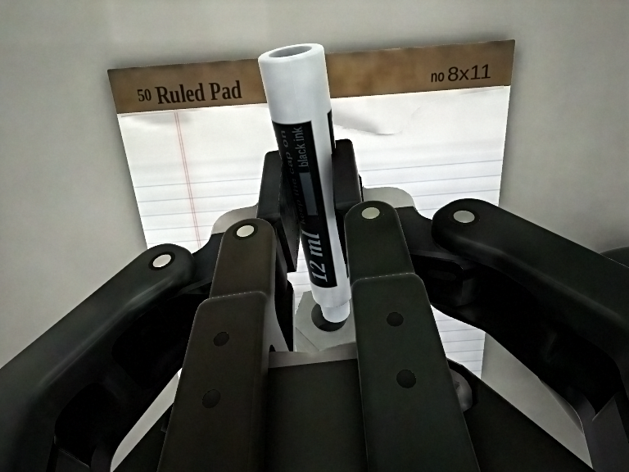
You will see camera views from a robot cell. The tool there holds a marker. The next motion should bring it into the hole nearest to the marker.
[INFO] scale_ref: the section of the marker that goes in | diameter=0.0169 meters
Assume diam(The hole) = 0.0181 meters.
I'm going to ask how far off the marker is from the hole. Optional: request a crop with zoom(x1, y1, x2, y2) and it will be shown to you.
zoom(230, 210, 470, 450)
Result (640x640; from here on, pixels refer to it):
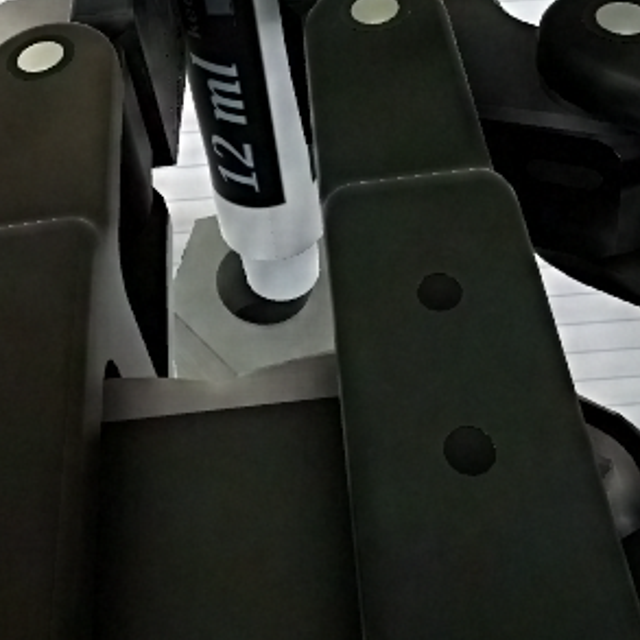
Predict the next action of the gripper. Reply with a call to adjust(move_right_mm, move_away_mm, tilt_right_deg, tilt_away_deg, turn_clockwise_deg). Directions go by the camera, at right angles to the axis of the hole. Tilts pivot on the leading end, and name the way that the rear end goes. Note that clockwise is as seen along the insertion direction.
adjust(-3.2, 9.5, 7, -11, 0)
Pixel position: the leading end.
(282, 270)
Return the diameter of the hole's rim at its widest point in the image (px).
96
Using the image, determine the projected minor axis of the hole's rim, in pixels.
86
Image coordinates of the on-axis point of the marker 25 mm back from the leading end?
(263, 161)
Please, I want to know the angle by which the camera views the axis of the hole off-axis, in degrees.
28
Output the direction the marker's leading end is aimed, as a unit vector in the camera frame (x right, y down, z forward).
[0.15, 0.78, 0.61]
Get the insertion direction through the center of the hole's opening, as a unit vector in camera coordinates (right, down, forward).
[0.03, 0.65, 0.76]
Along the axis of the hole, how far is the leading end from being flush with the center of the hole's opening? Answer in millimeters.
20.8 mm
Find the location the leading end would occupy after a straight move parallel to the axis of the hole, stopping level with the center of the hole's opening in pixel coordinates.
(281, 327)
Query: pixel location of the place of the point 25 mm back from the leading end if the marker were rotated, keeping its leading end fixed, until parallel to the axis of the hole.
(285, 185)
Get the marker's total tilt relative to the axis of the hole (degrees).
13
